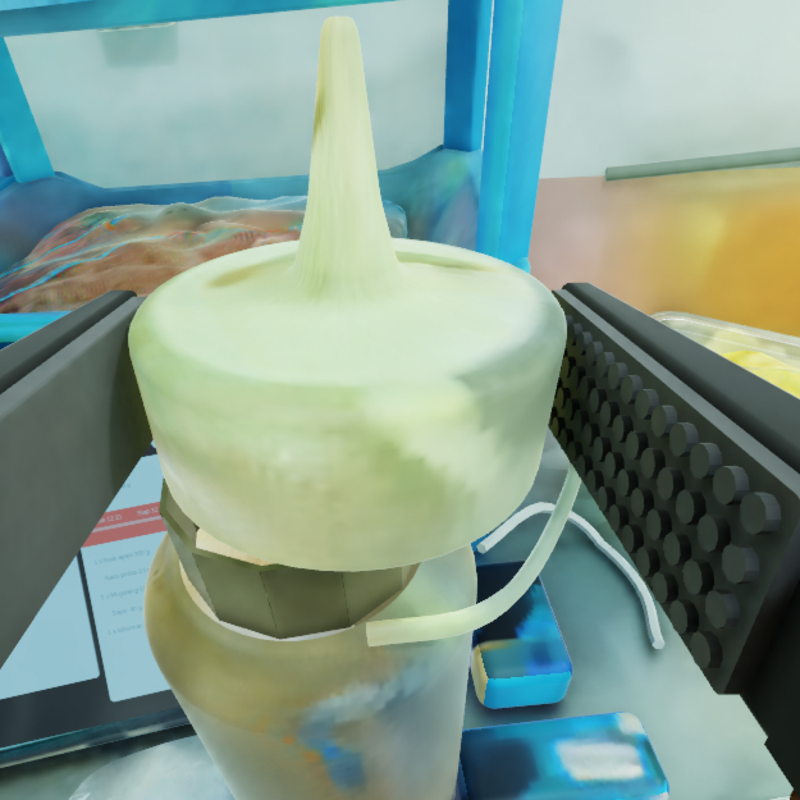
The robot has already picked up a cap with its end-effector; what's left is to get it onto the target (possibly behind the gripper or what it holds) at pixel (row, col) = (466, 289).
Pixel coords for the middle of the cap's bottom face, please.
(350, 438)
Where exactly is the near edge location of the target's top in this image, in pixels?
(299, 568)
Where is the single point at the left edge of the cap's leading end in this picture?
(165, 456)
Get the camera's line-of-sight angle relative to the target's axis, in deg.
49.0°
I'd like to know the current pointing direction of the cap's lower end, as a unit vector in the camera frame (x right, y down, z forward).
[0.02, 0.79, 0.62]
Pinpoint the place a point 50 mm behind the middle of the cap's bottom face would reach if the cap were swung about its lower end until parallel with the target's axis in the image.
(318, 117)
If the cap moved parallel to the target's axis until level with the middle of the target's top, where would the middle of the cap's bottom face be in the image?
(358, 516)
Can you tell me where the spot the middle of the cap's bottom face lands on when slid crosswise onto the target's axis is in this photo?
(274, 391)
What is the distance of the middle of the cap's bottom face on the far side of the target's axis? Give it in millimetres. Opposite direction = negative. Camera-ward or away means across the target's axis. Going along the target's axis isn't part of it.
-18.2
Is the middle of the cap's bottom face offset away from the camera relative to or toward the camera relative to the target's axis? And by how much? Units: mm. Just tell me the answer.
Toward, 18.2 mm
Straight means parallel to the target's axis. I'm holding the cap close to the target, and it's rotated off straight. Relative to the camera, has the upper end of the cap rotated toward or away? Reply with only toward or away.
away
